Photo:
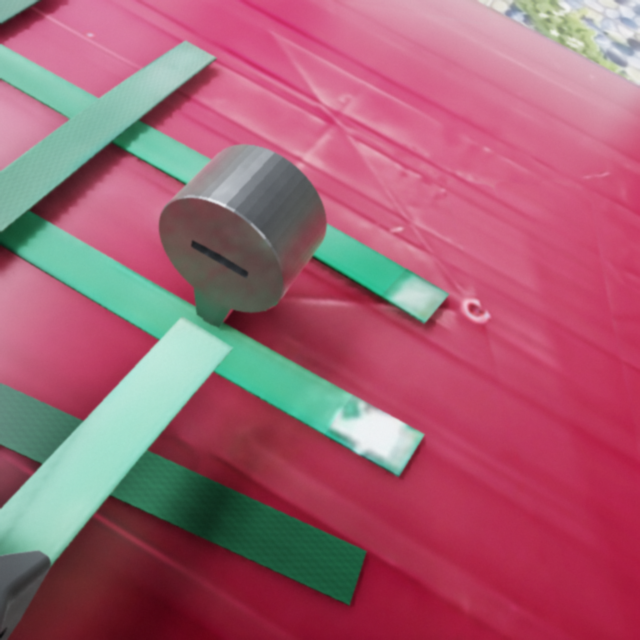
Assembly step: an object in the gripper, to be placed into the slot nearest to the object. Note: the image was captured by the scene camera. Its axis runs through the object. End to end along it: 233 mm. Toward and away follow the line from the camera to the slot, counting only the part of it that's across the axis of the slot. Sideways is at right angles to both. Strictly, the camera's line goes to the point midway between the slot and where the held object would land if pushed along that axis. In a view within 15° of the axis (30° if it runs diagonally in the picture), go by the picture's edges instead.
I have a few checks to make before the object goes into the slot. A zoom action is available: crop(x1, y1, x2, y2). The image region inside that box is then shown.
crop(70, 220, 400, 550)
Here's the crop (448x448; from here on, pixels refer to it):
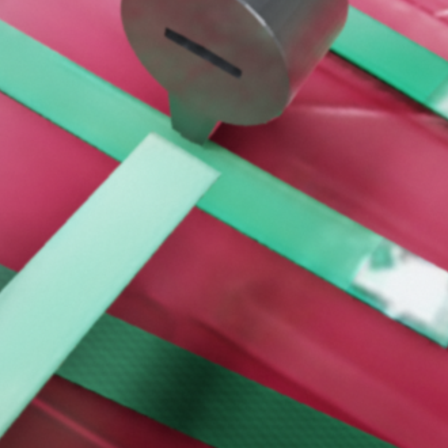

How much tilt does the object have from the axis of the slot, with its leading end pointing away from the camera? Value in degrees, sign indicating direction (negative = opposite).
+4

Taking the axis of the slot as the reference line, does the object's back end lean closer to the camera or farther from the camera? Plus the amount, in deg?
closer, 4 degrees

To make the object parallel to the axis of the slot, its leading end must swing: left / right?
left

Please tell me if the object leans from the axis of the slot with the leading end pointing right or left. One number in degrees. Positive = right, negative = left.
+3

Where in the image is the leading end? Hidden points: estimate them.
x=186, y=152

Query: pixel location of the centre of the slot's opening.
x=203, y=52

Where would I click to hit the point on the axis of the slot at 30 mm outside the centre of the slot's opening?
x=118, y=151

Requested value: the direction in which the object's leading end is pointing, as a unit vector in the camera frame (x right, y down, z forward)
[0.44, -0.61, 0.66]

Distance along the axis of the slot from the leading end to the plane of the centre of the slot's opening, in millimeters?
21.8 mm

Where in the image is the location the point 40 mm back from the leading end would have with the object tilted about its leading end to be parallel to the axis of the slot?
x=57, y=315

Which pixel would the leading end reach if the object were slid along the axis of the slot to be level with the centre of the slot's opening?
x=243, y=81

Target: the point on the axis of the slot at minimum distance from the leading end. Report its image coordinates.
x=143, y=122
